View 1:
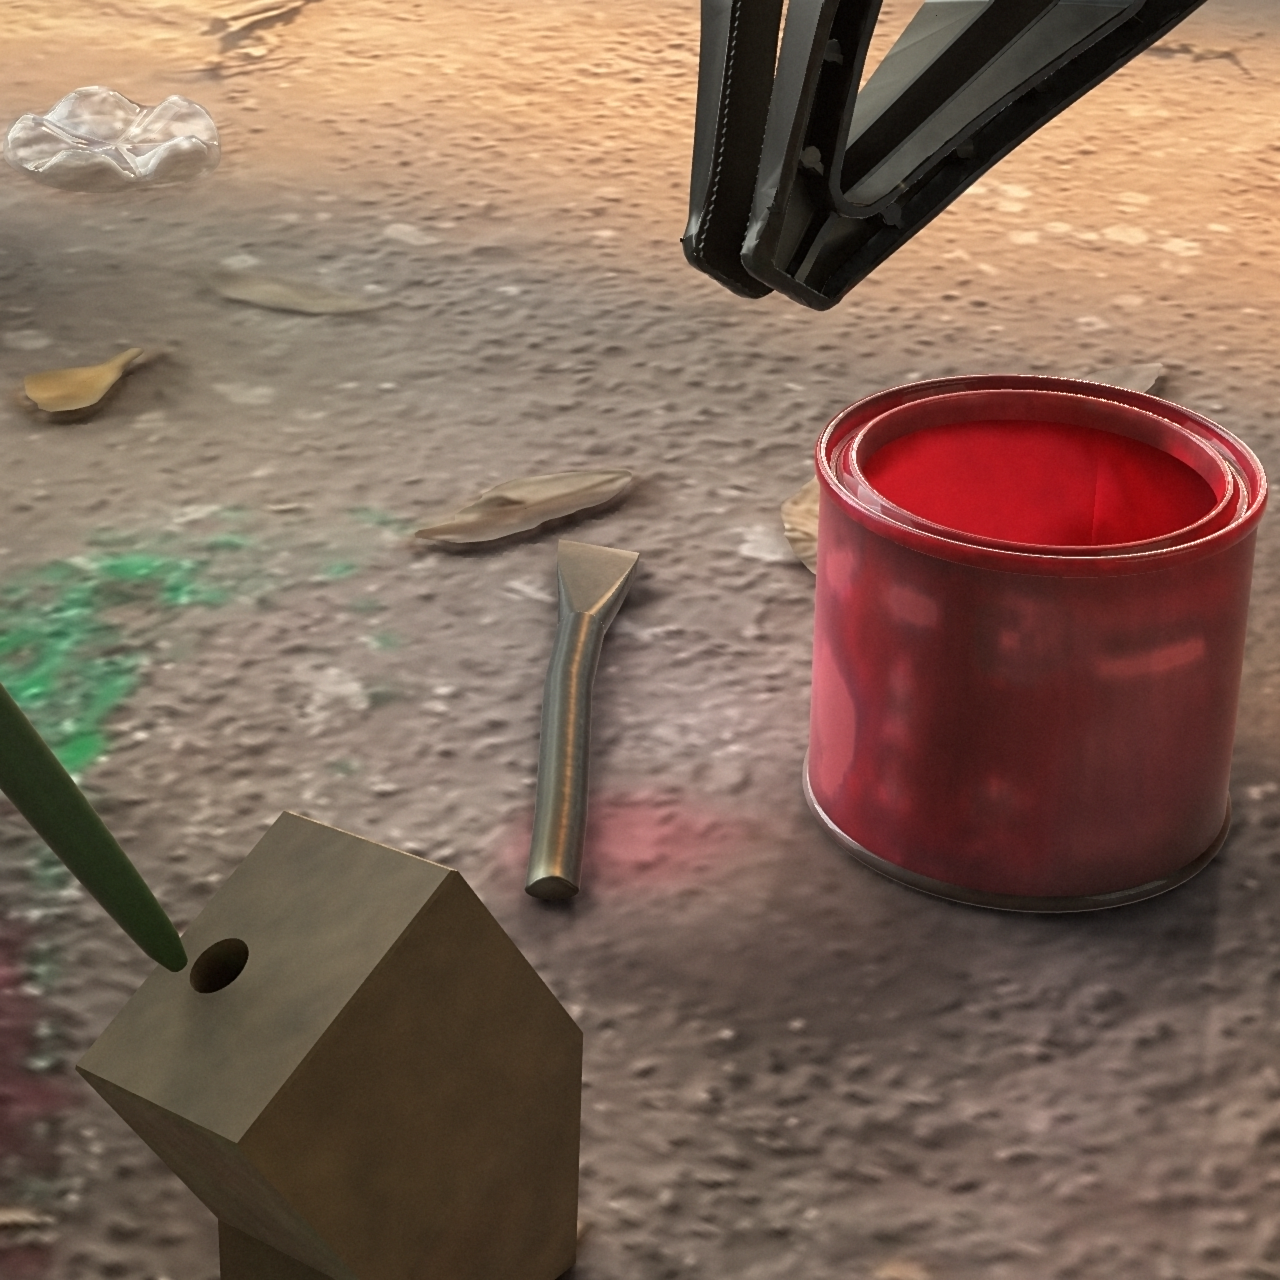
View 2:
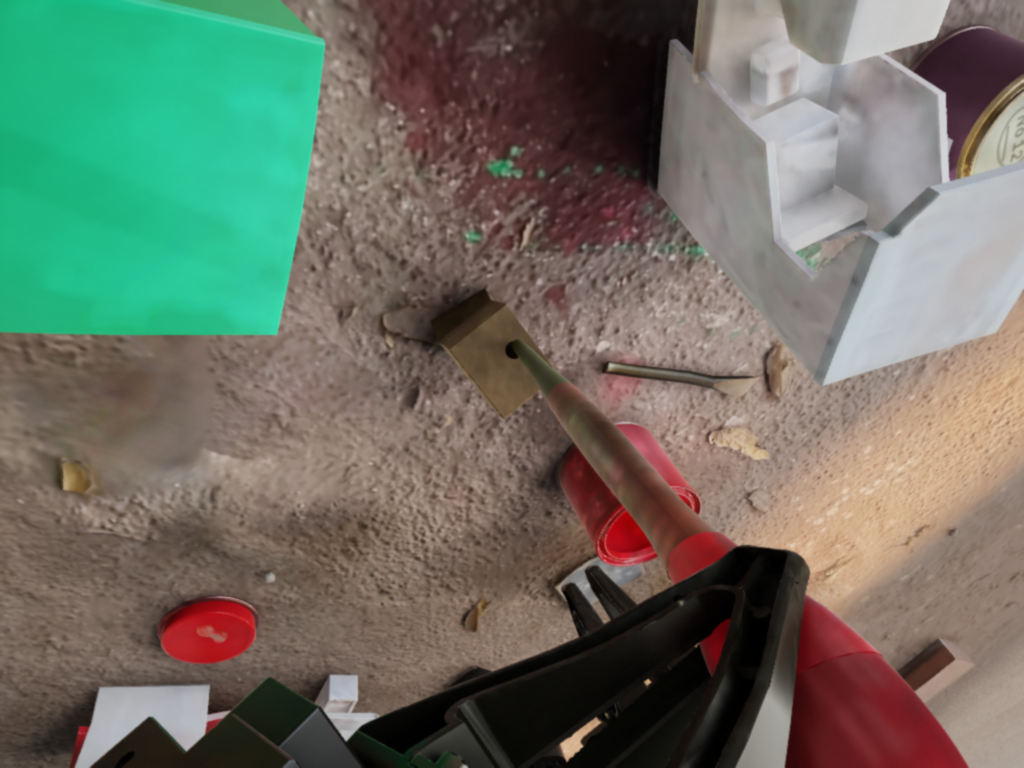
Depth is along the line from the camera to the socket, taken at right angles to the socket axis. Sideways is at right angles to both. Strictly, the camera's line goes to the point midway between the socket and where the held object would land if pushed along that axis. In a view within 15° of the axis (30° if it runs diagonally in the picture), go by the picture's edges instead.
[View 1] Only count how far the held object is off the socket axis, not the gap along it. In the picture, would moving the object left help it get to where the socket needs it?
No
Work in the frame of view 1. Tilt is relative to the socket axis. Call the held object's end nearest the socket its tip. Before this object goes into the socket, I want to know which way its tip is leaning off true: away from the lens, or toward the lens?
Away from the lens
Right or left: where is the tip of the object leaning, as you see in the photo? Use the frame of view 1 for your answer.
left
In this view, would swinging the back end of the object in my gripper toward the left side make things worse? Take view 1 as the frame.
No
